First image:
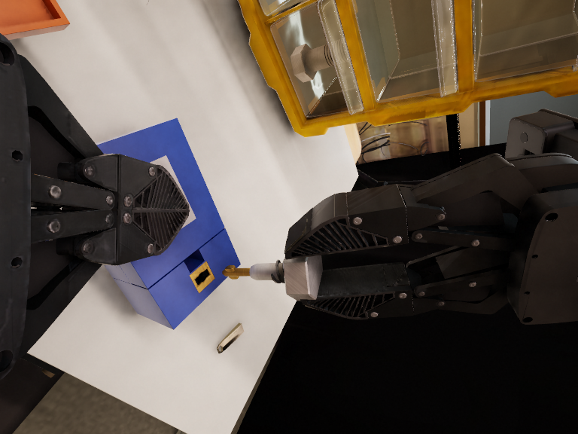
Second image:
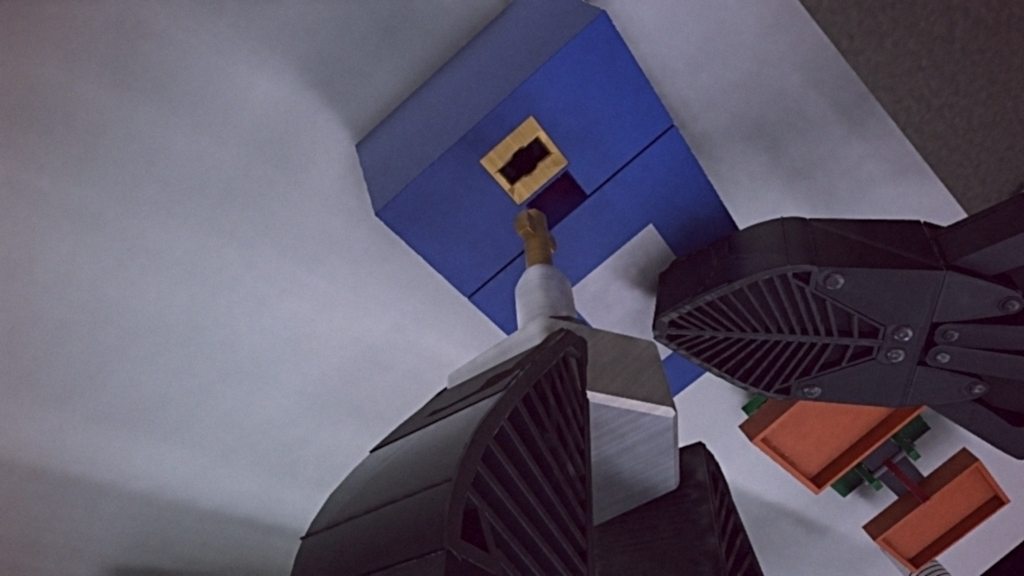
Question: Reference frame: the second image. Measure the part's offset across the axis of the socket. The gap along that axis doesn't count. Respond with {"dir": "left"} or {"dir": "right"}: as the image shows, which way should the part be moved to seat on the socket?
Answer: {"dir": "right"}

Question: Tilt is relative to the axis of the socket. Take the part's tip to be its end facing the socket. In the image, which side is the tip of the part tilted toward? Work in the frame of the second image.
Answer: Right

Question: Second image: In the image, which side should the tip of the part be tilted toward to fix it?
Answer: Left

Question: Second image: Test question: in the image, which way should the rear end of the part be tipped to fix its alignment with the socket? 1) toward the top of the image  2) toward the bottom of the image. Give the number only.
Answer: 1

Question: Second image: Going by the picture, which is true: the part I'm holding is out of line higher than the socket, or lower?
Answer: lower

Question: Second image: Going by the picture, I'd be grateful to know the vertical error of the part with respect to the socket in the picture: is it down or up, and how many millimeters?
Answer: Down, 6 mm

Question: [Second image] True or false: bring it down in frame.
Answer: False
